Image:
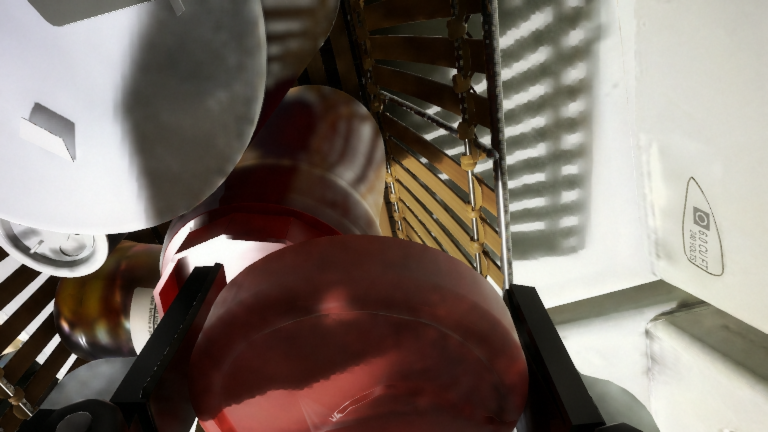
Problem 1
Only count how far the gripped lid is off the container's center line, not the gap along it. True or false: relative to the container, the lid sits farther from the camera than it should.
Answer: False

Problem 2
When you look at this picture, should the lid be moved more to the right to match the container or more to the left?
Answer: left

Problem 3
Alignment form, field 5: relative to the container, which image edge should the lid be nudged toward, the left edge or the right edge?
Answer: Left edge
